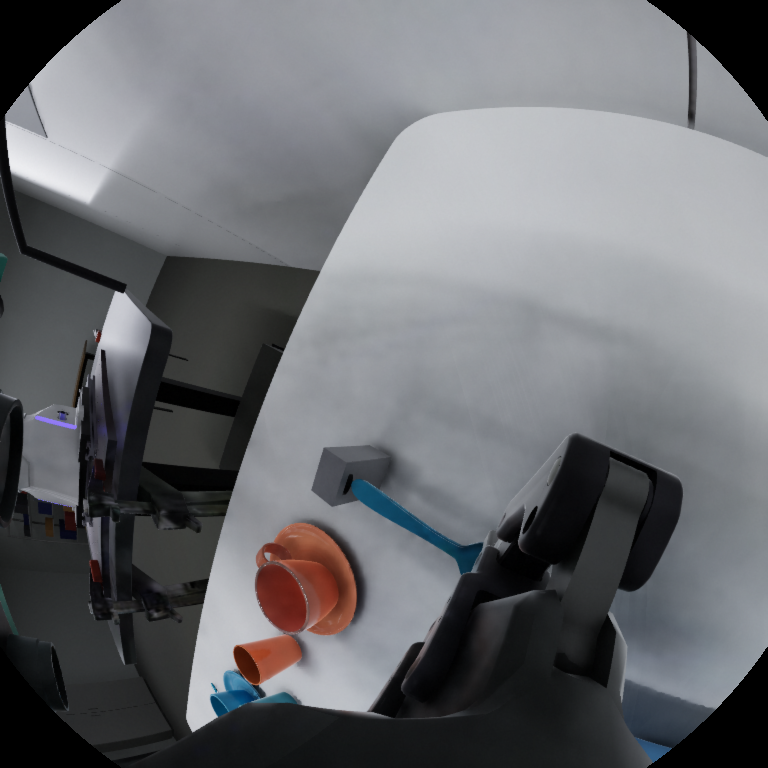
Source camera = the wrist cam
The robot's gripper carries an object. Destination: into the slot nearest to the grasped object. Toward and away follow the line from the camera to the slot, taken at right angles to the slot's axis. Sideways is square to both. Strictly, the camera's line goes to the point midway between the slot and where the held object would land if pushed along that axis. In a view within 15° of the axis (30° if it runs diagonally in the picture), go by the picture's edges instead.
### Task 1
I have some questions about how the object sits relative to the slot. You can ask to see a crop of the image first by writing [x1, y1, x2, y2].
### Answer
[310, 450, 420, 560]
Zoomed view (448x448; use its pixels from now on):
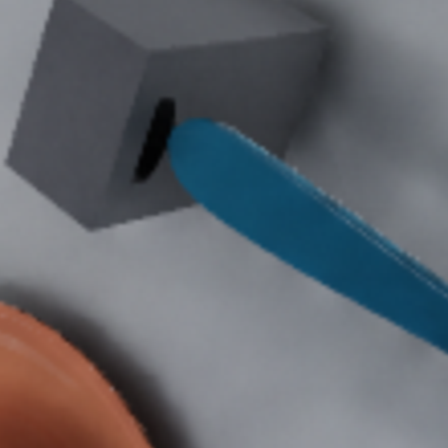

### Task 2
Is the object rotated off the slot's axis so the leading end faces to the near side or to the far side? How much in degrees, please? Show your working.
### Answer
If it were straight, the object would be seen about 58° from end-on
It's seen about 59° from end-on
Its rear end leans 59 - 58 = 1° to the far side, so its leading end points to the near side
Answer: 1° to the near side

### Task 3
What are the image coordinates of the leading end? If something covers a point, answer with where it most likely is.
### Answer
(174, 136)

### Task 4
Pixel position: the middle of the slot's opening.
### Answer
(157, 140)

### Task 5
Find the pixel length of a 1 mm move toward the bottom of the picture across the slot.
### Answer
6.8

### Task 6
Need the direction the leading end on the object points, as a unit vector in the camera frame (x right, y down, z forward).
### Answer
[-0.76, -0.31, 0.56]

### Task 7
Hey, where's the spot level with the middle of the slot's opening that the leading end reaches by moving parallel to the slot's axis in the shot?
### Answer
(157, 124)

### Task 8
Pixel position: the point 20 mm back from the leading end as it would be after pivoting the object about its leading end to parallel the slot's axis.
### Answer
(279, 205)
